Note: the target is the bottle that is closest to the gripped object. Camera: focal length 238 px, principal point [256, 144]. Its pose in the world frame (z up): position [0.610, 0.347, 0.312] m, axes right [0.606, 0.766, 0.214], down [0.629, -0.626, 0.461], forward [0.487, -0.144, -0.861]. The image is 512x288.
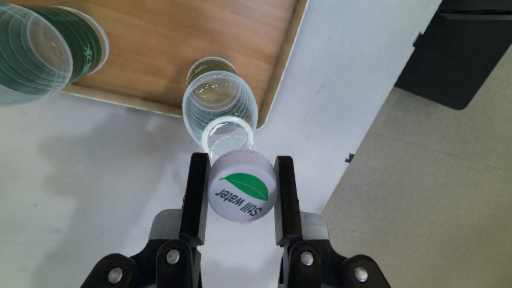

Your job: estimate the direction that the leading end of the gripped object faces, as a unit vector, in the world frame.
[0.16, 0.08, -0.98]
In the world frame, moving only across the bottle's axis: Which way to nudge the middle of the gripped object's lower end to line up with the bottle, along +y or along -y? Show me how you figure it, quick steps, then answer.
Move right ≈ -2.4 mm, along [0.47, 0.88, 0.00]
Move to the far side ≈ -1.6 mm, along [0.88, -0.47, 0.00]
y: -2.4 × 0.88 + -1.6 × -0.47 = -1.4 mm
Answer: -y
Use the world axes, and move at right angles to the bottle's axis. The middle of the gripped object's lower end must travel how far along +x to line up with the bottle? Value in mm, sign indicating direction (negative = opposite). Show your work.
Move right ≈ -2.4 mm, along [0.47, 0.88, 0.00]
Move to the far side ≈ -1.6 mm, along [0.88, -0.47, 0.00]
x: -2.4 × 0.47 + -1.6 × 0.88 = -2.5 mm
Answer: -2.5
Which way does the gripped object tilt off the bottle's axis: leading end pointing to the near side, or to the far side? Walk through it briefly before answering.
If it were straight, the gripped object would be seen about 37° from end-on
It's seen about 32° from end-on
Its back end leans 37 - 32 = 5° to the near side, so its leading end points to the far side
Answer: far side
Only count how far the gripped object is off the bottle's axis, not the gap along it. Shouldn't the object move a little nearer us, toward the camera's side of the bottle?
Yes
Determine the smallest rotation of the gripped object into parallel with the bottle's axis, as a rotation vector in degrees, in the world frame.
[-5, 9, 0]
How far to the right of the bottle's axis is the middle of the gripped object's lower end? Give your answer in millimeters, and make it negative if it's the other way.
+2.4
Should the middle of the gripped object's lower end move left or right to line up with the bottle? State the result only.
left
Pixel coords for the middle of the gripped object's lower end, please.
[242, 177]
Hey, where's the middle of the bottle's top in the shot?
[231, 153]
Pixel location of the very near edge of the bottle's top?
[226, 134]
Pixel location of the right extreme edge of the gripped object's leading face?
[274, 171]
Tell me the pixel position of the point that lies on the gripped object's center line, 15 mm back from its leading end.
[242, 195]
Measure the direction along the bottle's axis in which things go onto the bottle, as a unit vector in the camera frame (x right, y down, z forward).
[-0.21, -0.46, 0.86]
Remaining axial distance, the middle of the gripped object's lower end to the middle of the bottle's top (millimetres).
22.9 mm
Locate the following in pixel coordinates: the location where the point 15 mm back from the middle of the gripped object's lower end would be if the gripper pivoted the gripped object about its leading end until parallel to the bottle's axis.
[248, 197]
